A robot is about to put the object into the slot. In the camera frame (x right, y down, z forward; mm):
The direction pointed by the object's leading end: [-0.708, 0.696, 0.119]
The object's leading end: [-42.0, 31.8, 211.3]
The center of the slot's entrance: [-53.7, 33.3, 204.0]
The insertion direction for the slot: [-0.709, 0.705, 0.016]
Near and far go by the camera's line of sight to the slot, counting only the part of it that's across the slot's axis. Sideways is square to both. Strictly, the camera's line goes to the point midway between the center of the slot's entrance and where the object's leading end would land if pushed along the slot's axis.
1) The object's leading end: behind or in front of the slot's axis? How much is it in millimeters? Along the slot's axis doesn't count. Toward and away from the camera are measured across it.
7.0 mm behind

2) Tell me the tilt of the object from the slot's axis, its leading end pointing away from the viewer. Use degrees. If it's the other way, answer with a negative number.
+6

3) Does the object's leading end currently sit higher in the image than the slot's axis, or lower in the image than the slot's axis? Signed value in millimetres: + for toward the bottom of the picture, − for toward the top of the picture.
+7.5
